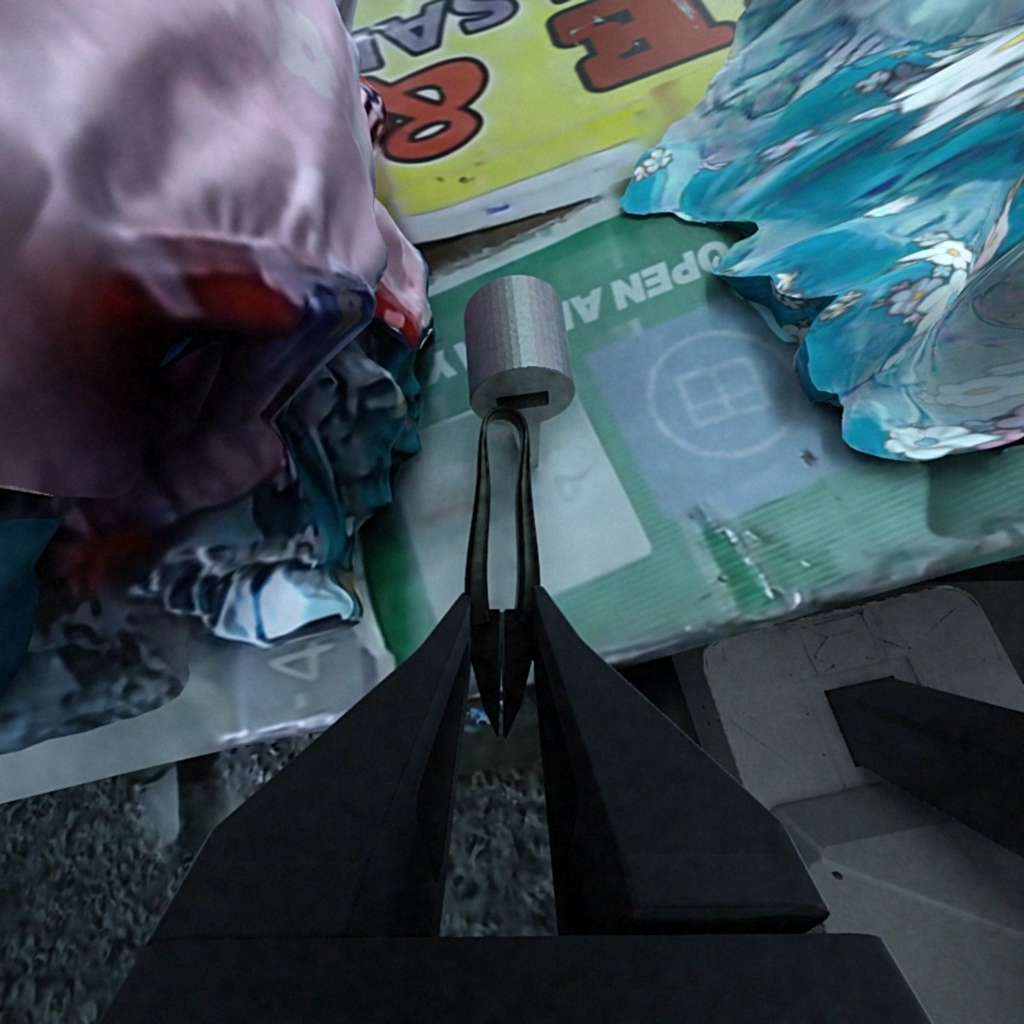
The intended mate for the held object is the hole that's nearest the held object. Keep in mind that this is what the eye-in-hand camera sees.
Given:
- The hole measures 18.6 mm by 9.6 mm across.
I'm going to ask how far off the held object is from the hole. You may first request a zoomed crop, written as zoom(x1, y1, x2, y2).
zoom(400, 360, 650, 610)
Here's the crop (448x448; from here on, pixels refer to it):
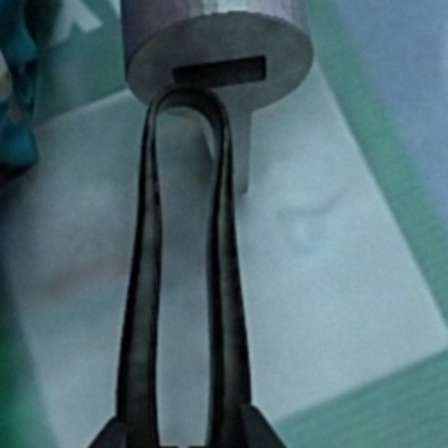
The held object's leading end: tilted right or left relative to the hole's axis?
Right
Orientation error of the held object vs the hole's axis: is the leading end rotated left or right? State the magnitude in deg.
Right, 5 deg
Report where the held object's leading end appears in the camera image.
(186, 91)
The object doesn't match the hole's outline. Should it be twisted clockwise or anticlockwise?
anticlockwise
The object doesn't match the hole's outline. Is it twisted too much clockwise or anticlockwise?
clockwise
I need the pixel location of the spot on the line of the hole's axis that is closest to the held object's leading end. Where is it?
(220, 83)
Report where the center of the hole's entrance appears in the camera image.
(219, 74)
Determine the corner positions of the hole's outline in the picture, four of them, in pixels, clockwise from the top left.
(170, 68), (266, 54), (266, 80), (177, 93)
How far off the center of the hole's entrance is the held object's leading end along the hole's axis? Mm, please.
1.9 mm
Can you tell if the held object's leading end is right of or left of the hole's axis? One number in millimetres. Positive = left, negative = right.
7.1
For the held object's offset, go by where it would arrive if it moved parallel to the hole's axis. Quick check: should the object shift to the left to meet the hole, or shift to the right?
It should shift to the right.
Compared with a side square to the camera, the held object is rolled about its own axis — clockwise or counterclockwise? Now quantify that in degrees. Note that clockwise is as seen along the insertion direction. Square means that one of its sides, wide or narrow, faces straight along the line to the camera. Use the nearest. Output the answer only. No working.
Clockwise, 9 deg
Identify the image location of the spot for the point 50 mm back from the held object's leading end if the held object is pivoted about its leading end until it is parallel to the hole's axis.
(210, 337)
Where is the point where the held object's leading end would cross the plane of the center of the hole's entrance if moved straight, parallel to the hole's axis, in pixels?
(185, 82)
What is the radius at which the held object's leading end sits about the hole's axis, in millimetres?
7.3 mm
